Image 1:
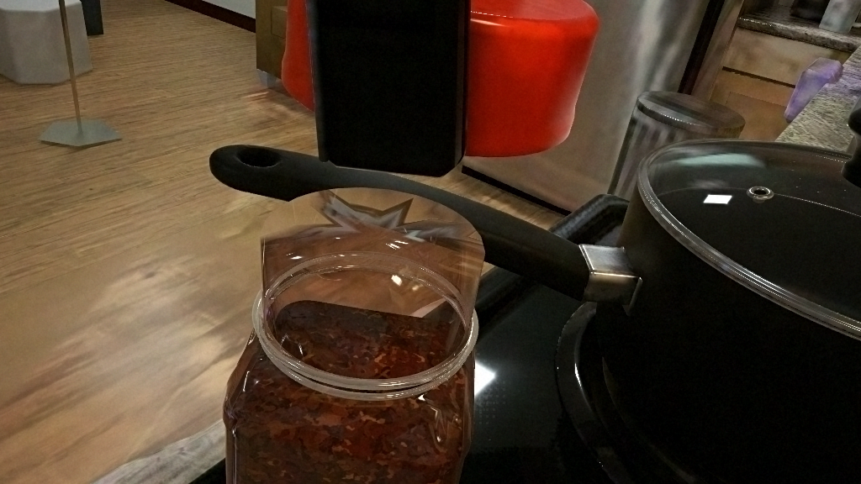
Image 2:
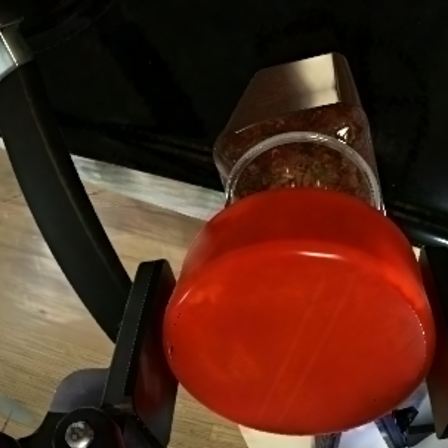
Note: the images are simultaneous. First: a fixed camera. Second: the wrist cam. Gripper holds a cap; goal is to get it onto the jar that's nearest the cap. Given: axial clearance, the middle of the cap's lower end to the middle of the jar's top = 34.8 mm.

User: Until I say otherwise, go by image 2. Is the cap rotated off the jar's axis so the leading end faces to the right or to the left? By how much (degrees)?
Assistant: 0°

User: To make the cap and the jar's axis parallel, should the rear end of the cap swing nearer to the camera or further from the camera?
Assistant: Further

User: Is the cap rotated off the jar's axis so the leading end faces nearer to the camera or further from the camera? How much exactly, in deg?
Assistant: Further, 2°

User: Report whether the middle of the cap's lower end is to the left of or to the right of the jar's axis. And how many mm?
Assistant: Right, 1.0 mm

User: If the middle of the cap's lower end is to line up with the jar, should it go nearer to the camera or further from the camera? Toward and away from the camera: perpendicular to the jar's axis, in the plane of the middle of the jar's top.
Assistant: Further

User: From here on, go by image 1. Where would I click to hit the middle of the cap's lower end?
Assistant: [428, 95]

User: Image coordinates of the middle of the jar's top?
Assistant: [375, 235]

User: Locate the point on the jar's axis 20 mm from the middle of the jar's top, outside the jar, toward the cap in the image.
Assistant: [384, 153]

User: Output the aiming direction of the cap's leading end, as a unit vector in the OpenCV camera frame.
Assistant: [-0.17, 0.84, 0.51]

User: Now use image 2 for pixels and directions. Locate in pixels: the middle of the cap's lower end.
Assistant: [300, 295]

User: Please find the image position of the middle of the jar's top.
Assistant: [299, 240]

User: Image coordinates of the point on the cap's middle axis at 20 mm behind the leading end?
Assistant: [297, 358]

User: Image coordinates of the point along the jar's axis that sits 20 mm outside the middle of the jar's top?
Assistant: [296, 281]

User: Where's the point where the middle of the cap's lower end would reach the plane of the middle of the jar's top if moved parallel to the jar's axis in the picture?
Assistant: [304, 217]

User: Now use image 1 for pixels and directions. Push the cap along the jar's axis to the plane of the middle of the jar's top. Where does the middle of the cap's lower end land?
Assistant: [407, 248]
